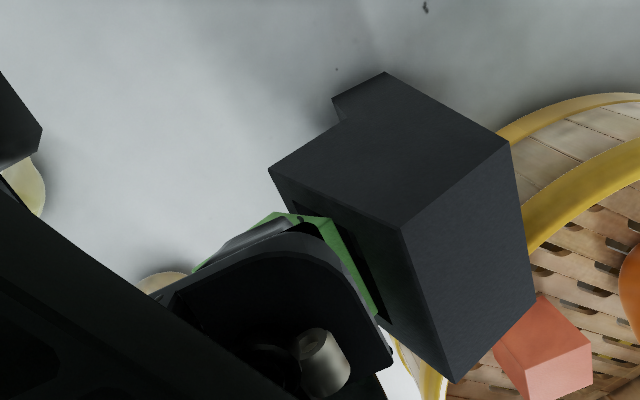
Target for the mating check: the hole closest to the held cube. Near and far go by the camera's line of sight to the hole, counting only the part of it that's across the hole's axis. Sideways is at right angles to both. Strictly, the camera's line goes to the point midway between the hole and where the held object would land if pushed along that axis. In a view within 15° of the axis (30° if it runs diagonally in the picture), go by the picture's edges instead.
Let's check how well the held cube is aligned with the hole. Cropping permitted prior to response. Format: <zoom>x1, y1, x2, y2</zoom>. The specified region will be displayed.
<zoom>190, 130, 430, 370</zoom>
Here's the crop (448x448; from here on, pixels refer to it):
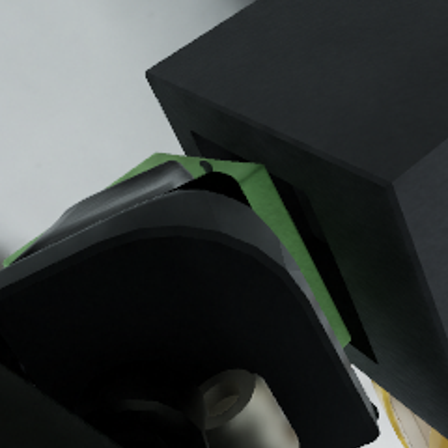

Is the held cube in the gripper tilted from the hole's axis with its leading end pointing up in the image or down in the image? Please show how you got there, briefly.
Leading end at (250,239)
10 mm back along its center line: (208,275)
If it were straight, that would be at (204,273)
The difference has a component of 3.6 px down in the image
At about 5.99 px/mm, that's 3.6 / 5.99 = 0.6 mm
Its rear end leans asin(0.6 / 10) = 3° that way, so its leading end points up in the image
Answer: up

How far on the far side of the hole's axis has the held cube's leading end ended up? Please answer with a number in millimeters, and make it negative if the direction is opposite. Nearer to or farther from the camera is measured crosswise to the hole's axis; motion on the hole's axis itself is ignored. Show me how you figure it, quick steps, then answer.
Leading end at (250,239), hole at (280,242)
Gap along the axis ≈ 3.8 mm
Pushed straight in, it lands at (267,226)
Its miss has a component of 0.2 px farther from the camera
Scale that way ≈ 1.58 px/mm
Offset = 0.2 / 1.58 = 0.1 mm
Answer: 0.1

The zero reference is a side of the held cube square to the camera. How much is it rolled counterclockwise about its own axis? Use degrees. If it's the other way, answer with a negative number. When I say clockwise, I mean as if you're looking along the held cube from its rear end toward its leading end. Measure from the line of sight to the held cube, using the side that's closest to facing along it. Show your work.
Across its leading end, its midline runs from (204,154) to (292,316)
Square to the camera, that would run from (185,162) to (317,317)
So it's rolled about 29° clockwise
Answer: -29

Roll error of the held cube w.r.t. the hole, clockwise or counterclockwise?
counterclockwise

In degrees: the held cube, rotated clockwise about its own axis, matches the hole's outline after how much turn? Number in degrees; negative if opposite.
10

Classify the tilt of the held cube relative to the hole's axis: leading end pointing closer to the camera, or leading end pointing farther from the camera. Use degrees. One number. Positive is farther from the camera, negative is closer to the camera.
8

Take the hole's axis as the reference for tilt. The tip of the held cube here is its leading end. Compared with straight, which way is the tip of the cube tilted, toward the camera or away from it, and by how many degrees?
Away from the camera, 8°

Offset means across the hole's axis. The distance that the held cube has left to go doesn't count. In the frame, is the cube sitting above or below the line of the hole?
Above

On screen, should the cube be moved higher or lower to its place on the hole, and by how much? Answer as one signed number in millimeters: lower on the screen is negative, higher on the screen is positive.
-3.6 mm

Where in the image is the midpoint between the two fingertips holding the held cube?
(192,281)

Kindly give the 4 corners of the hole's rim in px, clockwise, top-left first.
(187,128), (306,192), (381,368), (262,277)

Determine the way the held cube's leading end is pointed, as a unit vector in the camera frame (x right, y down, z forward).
[0.70, -0.54, 0.46]

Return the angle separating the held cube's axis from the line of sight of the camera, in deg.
67

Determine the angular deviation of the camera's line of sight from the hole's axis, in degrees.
74
